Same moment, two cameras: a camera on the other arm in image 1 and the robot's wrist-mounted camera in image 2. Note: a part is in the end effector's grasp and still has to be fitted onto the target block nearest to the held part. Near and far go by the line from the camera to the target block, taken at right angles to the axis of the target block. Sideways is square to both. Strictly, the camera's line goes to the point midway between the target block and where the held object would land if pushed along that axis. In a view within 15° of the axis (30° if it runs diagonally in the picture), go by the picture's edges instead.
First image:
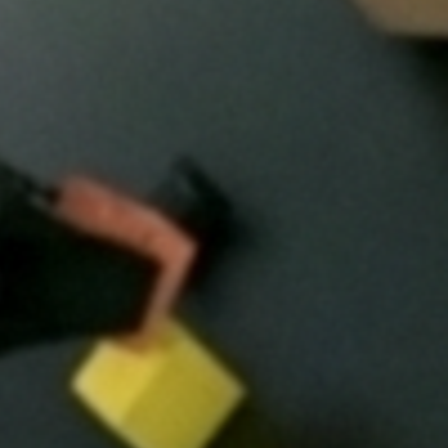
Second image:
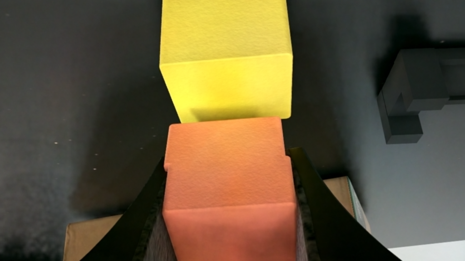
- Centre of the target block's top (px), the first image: [127, 358]
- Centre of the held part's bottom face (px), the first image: [149, 284]
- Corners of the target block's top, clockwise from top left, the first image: [141, 292], [187, 331], [113, 427], [71, 384]
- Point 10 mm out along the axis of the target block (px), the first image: [107, 339]
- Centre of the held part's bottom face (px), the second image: [230, 159]
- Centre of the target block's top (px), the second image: [231, 94]
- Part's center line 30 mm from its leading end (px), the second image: [230, 239]
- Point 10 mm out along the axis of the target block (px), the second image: [232, 124]
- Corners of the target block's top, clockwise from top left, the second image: [157, 65], [293, 53], [291, 118], [182, 127]
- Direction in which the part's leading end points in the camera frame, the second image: [0.00, -0.68, 0.74]
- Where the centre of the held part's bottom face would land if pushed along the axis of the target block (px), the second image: [229, 127]
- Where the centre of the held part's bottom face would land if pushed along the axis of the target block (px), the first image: [172, 307]
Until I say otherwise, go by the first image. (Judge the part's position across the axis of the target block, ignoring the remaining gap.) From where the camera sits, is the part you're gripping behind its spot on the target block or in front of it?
In front
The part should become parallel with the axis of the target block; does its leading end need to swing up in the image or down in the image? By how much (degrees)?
Down, 19.1°
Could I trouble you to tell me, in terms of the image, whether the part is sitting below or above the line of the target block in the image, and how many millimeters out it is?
Above, 20.0 mm
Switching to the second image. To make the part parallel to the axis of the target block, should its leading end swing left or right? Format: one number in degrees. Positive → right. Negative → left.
-1.4
